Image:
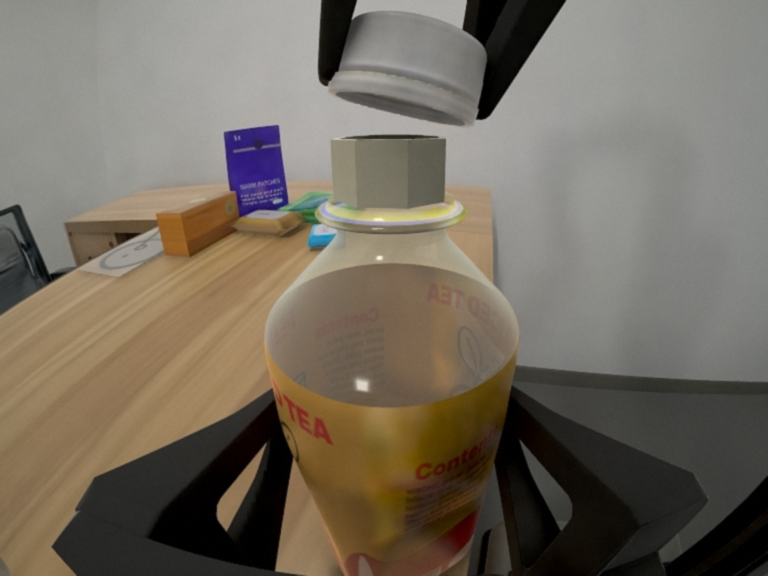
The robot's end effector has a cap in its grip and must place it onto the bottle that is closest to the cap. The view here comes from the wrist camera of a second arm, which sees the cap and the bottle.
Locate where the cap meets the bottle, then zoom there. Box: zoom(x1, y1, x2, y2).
zoom(250, 0, 530, 280)
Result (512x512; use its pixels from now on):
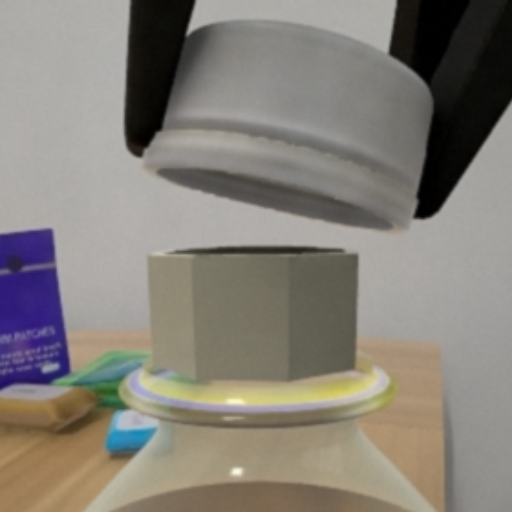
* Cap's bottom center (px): (275, 198)
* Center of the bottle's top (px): (256, 249)
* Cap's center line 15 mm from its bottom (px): (306, 75)
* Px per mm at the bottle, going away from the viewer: 0.4
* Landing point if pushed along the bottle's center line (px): (275, 249)
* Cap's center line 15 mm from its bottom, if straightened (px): (273, 69)

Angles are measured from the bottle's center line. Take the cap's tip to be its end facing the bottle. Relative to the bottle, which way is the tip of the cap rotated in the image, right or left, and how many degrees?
Left, 14 degrees

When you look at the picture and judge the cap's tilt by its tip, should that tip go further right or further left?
The tip should go further right.

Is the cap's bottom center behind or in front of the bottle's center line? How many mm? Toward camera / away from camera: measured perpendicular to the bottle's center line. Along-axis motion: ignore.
Can't tell exactly from this view: probably between 7.0 mm in front and 11.0 mm behind. A closer look or another angle would help.

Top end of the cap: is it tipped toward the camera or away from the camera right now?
away

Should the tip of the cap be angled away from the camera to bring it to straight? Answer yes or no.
yes
